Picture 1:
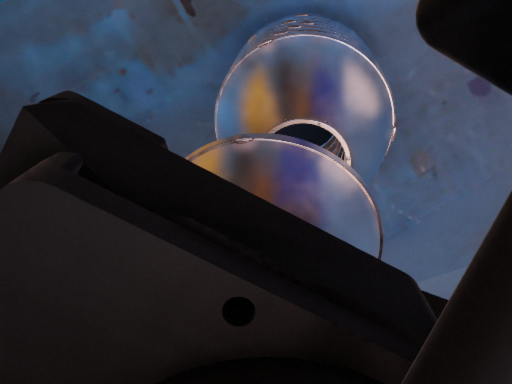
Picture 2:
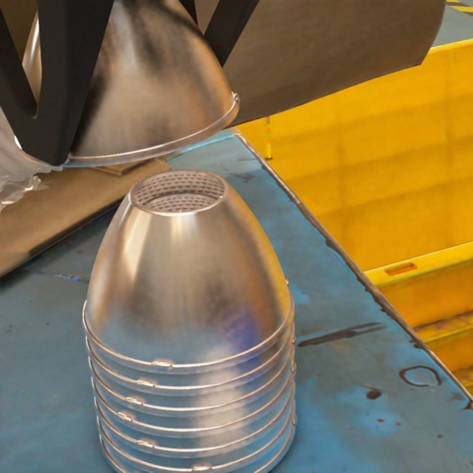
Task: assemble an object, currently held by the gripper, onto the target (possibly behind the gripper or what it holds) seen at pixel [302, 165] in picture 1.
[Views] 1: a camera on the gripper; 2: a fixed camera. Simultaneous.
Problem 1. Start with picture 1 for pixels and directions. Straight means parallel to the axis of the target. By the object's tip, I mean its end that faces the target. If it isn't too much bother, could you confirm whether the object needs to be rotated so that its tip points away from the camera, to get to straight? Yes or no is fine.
Yes

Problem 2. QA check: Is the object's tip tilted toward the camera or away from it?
The tip is tilted 6° toward the camera.

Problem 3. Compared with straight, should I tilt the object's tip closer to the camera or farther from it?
Farther from the camera.

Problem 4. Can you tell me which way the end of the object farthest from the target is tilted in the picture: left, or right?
Left

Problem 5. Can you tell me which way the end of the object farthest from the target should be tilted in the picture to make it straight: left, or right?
Right

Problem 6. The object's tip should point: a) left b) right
a

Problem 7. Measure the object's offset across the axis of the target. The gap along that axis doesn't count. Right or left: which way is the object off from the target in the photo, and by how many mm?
Left, 9 mm

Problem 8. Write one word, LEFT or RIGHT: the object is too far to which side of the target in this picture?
LEFT

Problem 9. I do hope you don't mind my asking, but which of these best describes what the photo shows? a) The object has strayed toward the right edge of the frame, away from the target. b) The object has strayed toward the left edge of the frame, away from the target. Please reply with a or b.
b

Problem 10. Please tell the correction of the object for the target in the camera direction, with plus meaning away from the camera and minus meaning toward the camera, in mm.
-18 mm

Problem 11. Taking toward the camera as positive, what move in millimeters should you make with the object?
18 mm
